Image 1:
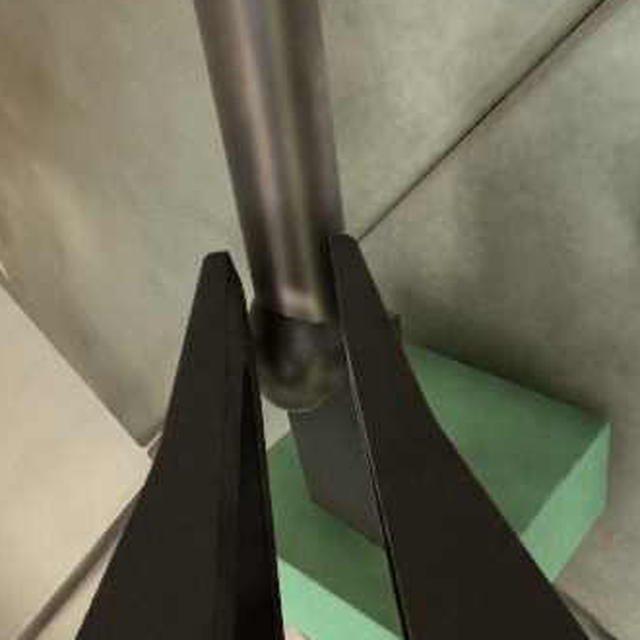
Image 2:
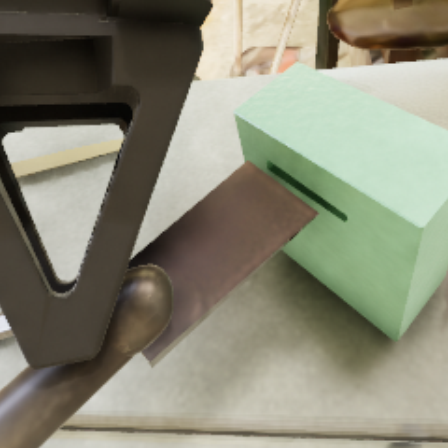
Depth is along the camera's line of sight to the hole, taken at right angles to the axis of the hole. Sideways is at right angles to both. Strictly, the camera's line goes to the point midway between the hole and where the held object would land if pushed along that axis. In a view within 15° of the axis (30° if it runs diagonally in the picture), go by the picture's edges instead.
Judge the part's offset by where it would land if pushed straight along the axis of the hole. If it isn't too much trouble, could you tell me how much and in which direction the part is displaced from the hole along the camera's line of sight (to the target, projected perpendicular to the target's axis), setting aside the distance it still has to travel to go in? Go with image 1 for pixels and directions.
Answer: 5.9 mm toward the camera
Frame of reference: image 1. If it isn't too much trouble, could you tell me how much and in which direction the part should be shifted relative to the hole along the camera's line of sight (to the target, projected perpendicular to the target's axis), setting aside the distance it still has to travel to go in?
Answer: 5.9 mm away from the camera
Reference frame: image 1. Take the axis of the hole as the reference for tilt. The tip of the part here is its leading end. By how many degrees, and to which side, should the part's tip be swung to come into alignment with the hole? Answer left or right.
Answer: 3 degrees, right
